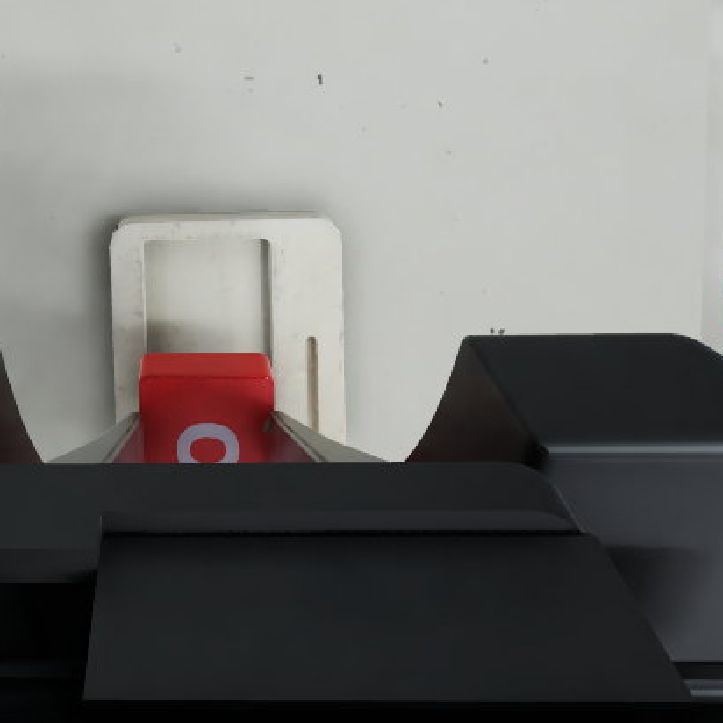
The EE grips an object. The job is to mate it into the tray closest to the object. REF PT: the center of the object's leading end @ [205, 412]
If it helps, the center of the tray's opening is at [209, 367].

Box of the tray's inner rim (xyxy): [141, 237, 277, 492]
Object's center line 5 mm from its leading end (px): [206, 426]
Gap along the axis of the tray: 12.1 mm
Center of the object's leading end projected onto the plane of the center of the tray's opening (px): [204, 384]
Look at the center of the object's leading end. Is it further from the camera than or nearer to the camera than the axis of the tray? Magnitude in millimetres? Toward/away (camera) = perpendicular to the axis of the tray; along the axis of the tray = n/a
Further, 4.8 mm
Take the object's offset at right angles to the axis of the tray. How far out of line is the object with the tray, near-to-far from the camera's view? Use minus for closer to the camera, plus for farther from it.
+4.8 mm
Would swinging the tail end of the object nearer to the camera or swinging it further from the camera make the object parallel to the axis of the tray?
Nearer
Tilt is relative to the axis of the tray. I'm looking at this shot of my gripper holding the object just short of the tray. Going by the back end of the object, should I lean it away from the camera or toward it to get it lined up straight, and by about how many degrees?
Toward the camera, 4.4°
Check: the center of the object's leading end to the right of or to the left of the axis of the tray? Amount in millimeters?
Left, 1.7 mm
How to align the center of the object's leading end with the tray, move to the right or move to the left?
Right
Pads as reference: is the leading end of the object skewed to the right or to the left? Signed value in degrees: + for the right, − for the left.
0.0
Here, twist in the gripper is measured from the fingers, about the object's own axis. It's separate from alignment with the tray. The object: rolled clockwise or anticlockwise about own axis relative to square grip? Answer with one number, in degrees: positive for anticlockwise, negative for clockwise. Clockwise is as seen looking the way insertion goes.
-0.6
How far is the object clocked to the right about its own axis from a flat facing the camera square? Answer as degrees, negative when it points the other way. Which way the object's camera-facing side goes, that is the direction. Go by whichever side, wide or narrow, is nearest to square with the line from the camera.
+2.4
